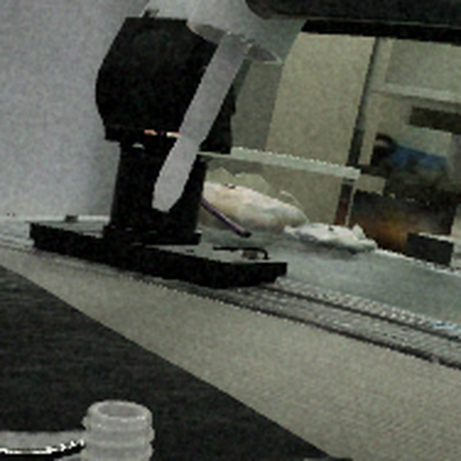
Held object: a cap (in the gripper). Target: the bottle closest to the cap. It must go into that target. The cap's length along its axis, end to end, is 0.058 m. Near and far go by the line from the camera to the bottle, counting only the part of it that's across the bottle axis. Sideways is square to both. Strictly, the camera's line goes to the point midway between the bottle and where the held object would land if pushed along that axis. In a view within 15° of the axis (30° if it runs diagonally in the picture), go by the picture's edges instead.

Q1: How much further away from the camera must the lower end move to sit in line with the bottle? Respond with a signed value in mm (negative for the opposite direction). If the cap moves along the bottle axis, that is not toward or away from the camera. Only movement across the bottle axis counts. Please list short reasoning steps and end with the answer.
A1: Lower end at (159, 209), bottle at (120, 409)
Gap along the axis ≈ 32.1 mm
Pushed straight in, it lands at (133, 413)
Its miss has a component of 2.8 px nearer to the camera
Scale that way ≈ 1.92 px/mm
Offset = 2.8 / 1.92 = 1.5 mm
Answer: 1.5
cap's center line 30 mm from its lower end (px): (243, 26)
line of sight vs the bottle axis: 73°
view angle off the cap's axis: 88°
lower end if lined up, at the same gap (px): (145, 207)
